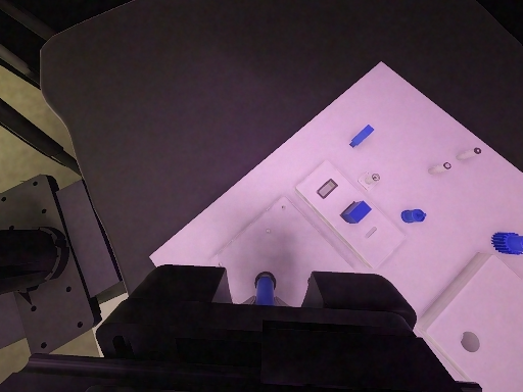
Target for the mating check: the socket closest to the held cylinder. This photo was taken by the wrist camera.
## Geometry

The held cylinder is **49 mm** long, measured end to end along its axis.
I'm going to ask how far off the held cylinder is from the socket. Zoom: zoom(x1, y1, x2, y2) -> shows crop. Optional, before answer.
zoom(230, 230, 340, 340)
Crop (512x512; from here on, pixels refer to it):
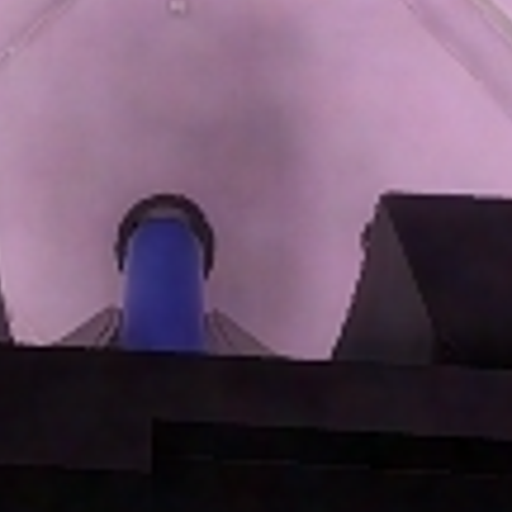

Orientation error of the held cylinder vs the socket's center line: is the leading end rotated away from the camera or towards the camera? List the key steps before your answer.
Leading end at (164, 252)
30 mm back along its center line: (162, 336)
If it were straight, that would be at (164, 303)
The difference has a component of 33.9 px away from the camera
At about 6.14 px/mm, that's 33.9 / 6.14 = 5.5 mm
Its tail end leans asin(5.5 / 30) = 11° that way, so its leading end points towards the camera
Final answer: towards

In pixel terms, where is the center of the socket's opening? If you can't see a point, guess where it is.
(165, 247)

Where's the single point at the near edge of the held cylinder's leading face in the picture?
(164, 215)

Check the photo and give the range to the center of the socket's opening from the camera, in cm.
19.8 cm

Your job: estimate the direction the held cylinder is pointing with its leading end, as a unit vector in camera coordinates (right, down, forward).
[0.03, 0.01, 1.00]

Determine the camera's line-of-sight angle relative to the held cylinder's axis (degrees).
26

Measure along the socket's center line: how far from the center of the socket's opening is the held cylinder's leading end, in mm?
Can't tell exactly at this size: about 0 to 21 mm. A closer look would settle it.

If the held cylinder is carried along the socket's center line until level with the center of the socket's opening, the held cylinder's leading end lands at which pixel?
(164, 247)
